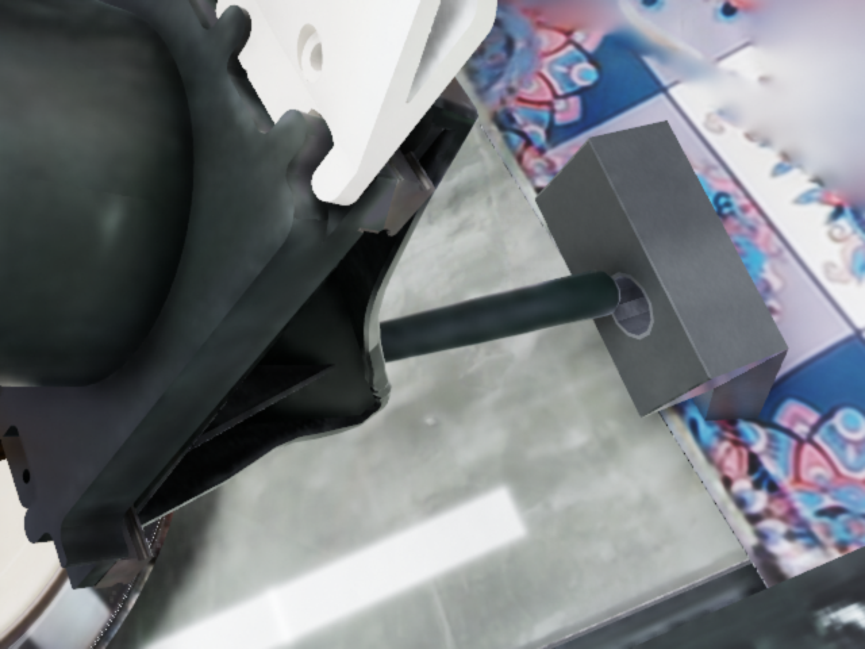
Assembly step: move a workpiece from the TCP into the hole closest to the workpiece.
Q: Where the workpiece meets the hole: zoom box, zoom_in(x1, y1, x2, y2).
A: zoom_in(460, 190, 700, 430)
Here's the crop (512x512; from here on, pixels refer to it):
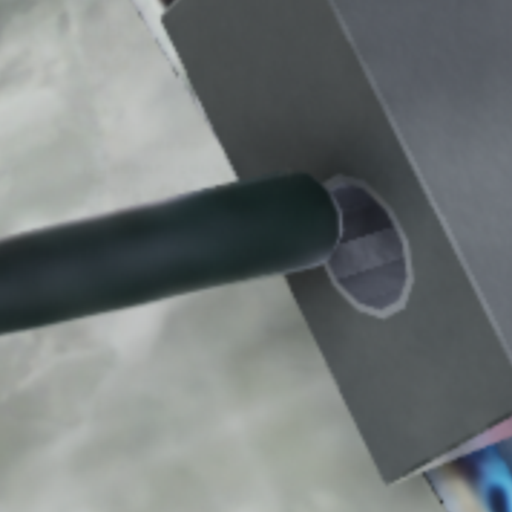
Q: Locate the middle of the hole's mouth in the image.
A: x=360, y=246
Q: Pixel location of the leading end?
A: x=321, y=213
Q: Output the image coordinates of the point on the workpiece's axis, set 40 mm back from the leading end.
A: x=85, y=265
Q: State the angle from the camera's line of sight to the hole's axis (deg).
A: 52 degrees
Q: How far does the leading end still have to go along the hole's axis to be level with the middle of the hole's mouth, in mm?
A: 2 mm
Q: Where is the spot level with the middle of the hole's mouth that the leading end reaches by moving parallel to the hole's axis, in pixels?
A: x=332, y=209
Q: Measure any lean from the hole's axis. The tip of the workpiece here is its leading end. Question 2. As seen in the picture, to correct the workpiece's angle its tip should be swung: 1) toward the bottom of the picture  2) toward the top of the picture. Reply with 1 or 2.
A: 2
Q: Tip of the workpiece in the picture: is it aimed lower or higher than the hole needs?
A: lower
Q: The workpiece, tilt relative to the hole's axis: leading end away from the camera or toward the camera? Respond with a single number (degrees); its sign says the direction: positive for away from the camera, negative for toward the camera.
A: 7
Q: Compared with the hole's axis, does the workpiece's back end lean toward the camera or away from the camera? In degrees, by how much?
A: toward, 7 degrees
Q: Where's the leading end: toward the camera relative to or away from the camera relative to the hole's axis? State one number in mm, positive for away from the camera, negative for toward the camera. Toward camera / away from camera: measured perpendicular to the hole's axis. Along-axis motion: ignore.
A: 3
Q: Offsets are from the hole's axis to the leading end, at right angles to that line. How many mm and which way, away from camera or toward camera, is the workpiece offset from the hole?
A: 3 mm away from the camera.
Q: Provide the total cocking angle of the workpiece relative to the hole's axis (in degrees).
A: 8 degrees
